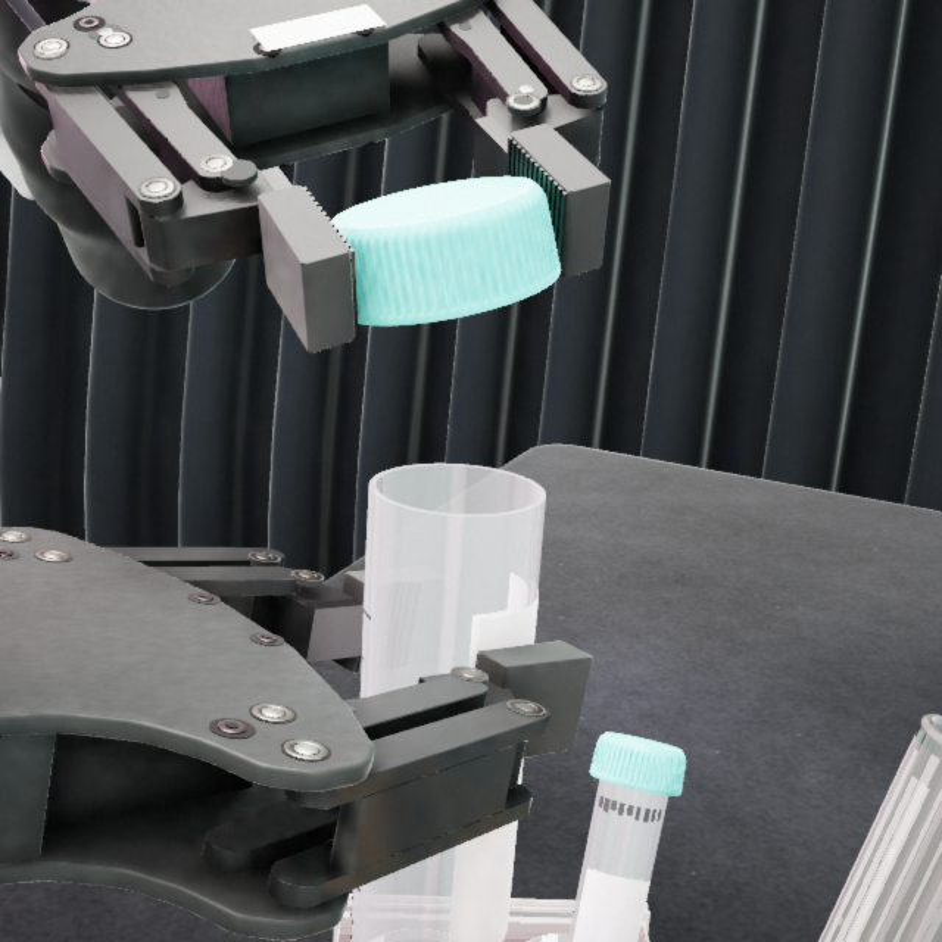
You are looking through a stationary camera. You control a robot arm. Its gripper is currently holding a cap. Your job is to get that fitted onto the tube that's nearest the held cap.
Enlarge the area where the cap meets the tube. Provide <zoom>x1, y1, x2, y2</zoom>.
<zoom>280, 110, 740, 570</zoom>
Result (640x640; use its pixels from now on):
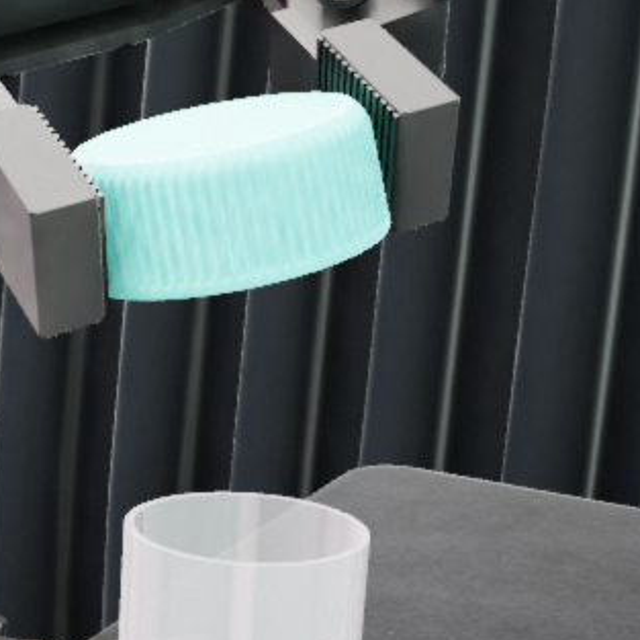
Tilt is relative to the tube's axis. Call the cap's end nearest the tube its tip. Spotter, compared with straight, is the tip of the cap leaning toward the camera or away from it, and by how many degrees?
Away from the camera, 4°
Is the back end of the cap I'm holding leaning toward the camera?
Yes.
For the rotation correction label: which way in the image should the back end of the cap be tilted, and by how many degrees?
Right, 14°
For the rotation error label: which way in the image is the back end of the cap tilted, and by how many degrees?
Left, 14°
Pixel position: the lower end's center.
[236, 251]
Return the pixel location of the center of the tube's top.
[247, 526]
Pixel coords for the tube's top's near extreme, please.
[245, 566]
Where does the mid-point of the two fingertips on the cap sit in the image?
[267, 219]
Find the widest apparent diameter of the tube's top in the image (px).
247 px
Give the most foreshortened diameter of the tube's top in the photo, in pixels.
75 px
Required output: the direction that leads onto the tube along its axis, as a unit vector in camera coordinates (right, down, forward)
[-0.06, 0.96, 0.29]
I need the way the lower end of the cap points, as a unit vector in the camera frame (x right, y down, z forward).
[0.18, 0.92, 0.35]
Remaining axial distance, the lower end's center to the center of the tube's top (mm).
31 mm
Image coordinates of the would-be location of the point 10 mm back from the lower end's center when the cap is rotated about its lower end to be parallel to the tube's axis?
[241, 159]
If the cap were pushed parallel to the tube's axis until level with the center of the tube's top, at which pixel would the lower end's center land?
[221, 522]
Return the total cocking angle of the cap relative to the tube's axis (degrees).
15 deg
